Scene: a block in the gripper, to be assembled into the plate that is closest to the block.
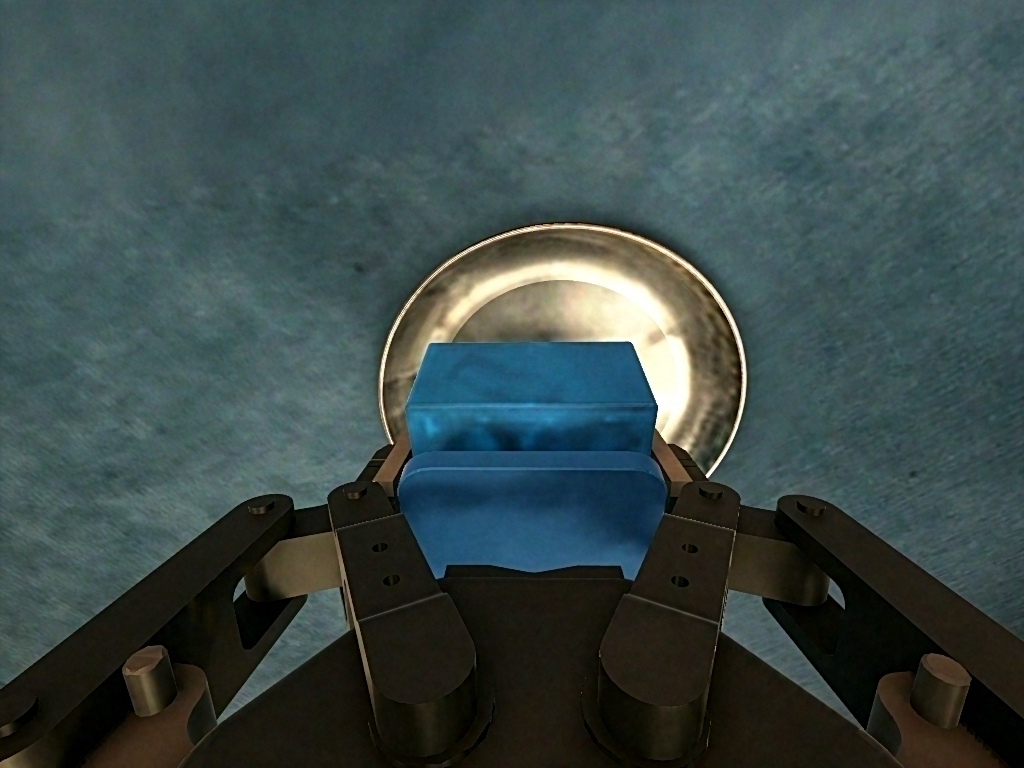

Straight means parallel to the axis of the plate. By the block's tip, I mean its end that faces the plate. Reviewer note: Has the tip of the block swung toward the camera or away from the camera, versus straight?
The tip has swung 4° toward the camera.
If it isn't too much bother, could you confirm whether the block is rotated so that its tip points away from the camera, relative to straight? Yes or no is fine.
No
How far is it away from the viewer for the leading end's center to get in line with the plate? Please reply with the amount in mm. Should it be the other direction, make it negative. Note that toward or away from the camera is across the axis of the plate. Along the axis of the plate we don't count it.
7.1
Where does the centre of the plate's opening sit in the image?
[559, 411]
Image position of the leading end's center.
[529, 423]
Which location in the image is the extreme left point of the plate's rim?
[385, 419]
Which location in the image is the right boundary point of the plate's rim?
[740, 402]
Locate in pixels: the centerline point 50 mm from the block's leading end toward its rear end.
[530, 542]
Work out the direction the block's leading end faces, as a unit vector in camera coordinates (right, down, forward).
[0.03, -0.53, 0.85]
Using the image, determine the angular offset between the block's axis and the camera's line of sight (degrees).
37°
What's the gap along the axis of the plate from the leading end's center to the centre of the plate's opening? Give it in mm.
18.8 mm
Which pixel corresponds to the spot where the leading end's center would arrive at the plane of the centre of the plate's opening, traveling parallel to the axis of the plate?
[529, 396]
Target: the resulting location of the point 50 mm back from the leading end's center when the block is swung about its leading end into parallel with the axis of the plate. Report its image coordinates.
[529, 531]
